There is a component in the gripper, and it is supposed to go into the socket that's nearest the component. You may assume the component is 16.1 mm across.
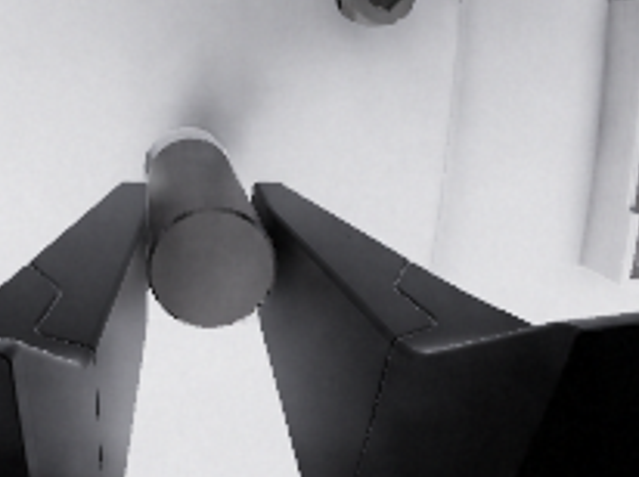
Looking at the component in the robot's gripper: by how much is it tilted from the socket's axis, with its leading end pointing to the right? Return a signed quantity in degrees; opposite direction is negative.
-1
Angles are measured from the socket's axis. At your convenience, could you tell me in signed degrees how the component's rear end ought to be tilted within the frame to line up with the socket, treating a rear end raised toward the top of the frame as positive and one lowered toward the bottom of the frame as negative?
+4°
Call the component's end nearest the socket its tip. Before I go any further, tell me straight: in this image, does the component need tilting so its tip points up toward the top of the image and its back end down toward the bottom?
No
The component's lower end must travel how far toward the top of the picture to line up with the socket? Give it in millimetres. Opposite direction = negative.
0.4
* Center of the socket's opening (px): (186, 169)
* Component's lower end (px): (190, 179)
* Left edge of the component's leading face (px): (147, 179)
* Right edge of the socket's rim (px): (229, 169)
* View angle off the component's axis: 14 deg
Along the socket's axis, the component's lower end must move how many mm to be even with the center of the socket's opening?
Can't tell exactly from nearly end-on: about 6 to 21 mm. A look from the side would help.
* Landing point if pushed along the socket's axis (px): (188, 171)
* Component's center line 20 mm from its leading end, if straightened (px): (194, 198)
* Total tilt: 4 deg
